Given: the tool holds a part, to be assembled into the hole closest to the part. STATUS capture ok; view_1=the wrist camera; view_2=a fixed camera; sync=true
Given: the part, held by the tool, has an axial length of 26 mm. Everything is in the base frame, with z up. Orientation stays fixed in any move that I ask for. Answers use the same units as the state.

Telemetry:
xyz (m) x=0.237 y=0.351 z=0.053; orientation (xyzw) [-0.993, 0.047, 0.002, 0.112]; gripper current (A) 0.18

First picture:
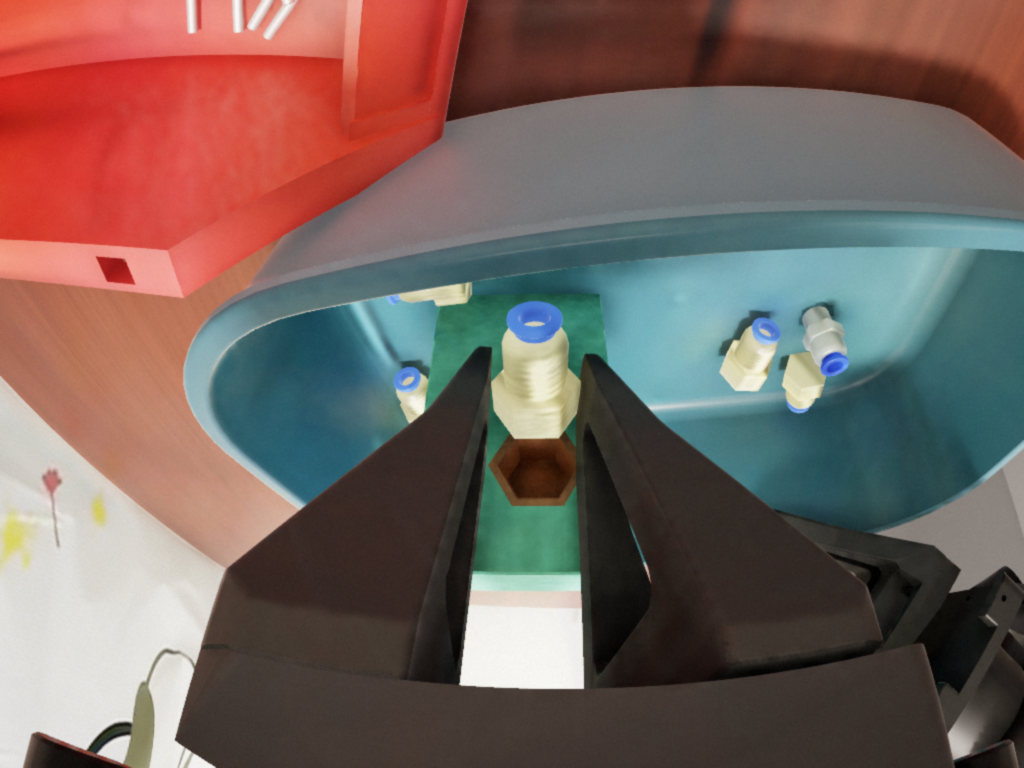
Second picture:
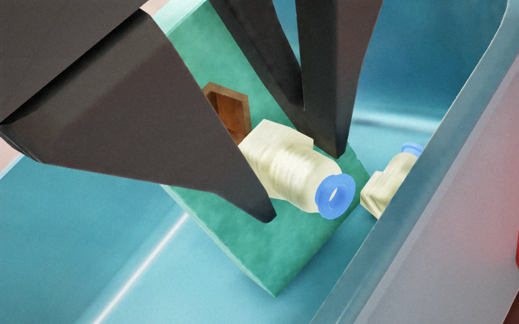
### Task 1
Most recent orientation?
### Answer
[-0.993, 0.047, 0.002, 0.112]
